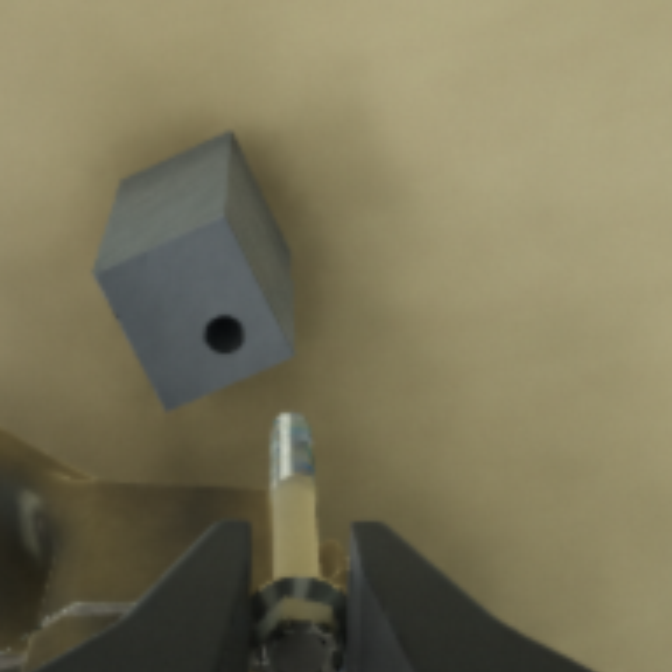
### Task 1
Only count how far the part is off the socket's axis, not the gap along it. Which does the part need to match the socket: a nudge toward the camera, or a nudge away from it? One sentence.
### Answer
It needs a nudge toward the camera.
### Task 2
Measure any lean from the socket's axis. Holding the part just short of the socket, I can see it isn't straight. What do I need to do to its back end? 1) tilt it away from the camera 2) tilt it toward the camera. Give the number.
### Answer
1
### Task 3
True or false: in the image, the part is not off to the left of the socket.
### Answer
True
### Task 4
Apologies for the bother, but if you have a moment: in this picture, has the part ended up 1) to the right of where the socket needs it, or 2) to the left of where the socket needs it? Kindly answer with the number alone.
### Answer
1
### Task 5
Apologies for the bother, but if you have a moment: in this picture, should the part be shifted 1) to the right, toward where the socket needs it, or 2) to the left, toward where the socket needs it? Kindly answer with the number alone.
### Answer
2
